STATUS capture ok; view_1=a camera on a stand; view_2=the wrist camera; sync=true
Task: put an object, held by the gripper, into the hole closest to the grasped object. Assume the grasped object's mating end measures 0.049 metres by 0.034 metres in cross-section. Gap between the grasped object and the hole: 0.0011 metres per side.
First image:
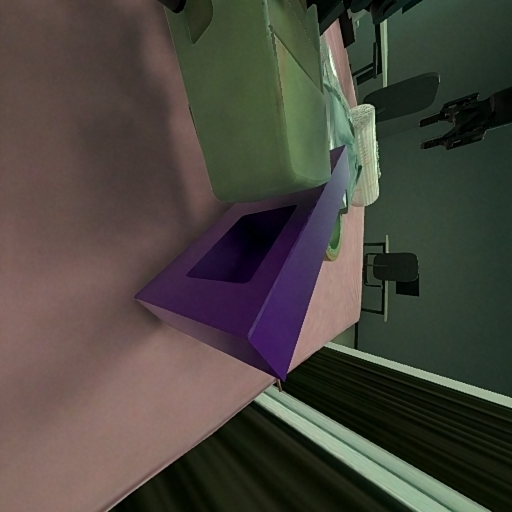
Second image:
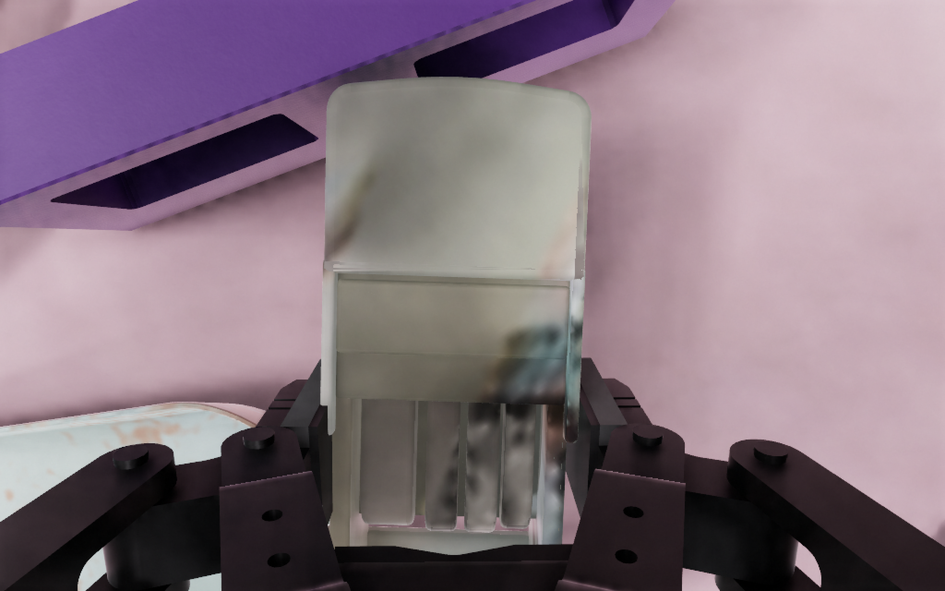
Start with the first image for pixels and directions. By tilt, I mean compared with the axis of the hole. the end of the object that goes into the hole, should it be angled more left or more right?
right
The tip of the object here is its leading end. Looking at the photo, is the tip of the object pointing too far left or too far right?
It's pointing too far left.
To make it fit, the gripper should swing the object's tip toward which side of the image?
Right
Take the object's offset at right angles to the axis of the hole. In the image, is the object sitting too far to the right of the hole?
Yes
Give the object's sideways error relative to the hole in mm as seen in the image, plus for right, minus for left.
+22.4 mm
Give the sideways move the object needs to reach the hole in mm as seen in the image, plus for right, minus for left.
-22.4 mm
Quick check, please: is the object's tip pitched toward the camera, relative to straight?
Yes
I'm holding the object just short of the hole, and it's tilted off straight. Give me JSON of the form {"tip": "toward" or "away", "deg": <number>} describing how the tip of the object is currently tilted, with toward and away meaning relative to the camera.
{"tip": "toward", "deg": 18}
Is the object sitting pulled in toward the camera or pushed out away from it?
Pushed out away from the camera, 6.3 mm.
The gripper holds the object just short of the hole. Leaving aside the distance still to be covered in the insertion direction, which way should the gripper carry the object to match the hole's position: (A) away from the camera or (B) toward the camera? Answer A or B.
B
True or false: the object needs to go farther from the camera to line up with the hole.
False
